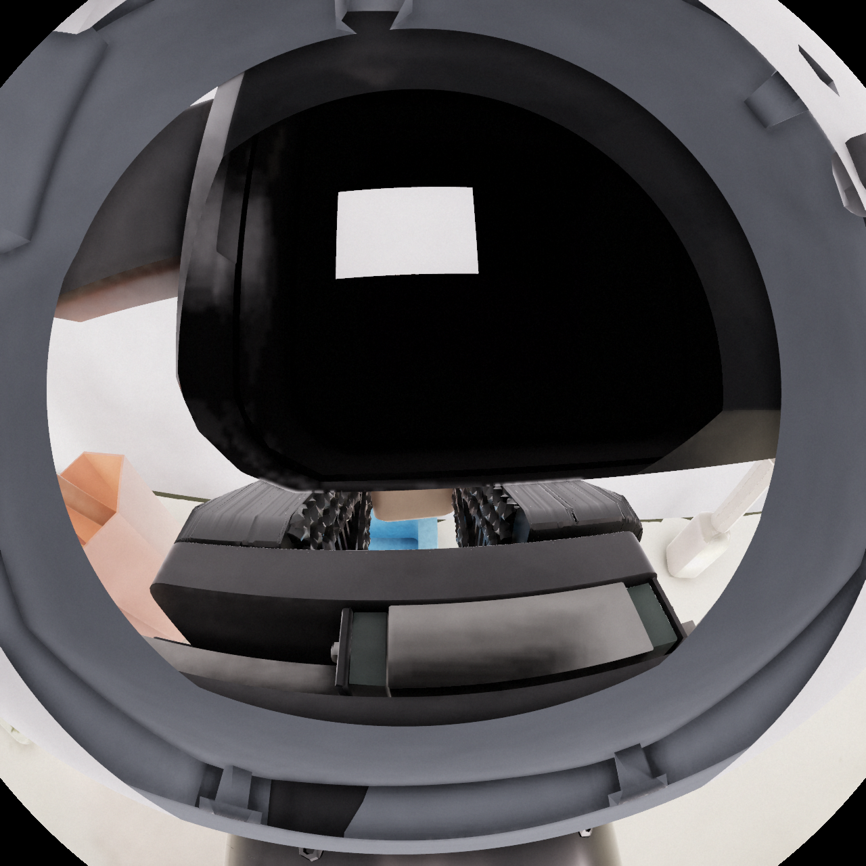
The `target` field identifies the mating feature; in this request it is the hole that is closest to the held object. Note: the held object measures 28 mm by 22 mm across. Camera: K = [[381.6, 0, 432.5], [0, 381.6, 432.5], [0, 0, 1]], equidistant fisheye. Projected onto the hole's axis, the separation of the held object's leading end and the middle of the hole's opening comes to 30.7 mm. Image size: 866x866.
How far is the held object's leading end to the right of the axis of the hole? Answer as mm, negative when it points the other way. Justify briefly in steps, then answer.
Lower end at [412, 500], hole at [384, 538]
Gap along the axis ≈ 30.7 mm
Pushed straight in, it lands at [415, 541]
Its miss has a component of 31.2 px right
Scale that way ≈ 2.36 px/mm
Offset = 31.2 / 2.36 = 13.2 mm
Answer: 13.2
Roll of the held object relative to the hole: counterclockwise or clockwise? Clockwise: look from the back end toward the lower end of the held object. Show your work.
Across its lower end, its midline runs from [376, 504] to [449, 496]
Matched to the hole, that would run from [376, 500] to [449, 499]
So it's rolled about 7° counterclockwise
Answer: Counterclockwise
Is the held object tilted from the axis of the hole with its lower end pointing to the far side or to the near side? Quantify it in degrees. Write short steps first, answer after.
If it were straight, the held object would be seen about 35° from end-on
It's seen about 46° from end-on
Its back end leans 46 - 35 = 11° to the far side, so its lower end points to the near side
Answer: 11° to the near side
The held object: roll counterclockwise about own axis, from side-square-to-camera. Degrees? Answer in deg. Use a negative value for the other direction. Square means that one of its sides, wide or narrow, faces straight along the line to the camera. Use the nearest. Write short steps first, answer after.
Across its lower end, its midline runs from [376, 504] to [449, 496]
Square to the camera, that would run from [376, 502] to [449, 498]
So it's rolled about 3° counterclockwise
Answer: 3
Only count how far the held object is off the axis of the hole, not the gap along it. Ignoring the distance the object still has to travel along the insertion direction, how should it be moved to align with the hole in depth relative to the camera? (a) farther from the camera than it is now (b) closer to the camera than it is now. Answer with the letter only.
a
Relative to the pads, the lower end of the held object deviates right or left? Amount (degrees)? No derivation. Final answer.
1° right
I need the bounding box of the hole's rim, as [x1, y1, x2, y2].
[347, 515, 418, 562]
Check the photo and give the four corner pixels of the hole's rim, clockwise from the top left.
[353, 515], [418, 515], [418, 562], [347, 562]
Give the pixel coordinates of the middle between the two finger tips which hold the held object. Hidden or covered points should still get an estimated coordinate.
[410, 448]
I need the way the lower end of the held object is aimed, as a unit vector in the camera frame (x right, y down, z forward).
[0.01, 0.83, 0.55]
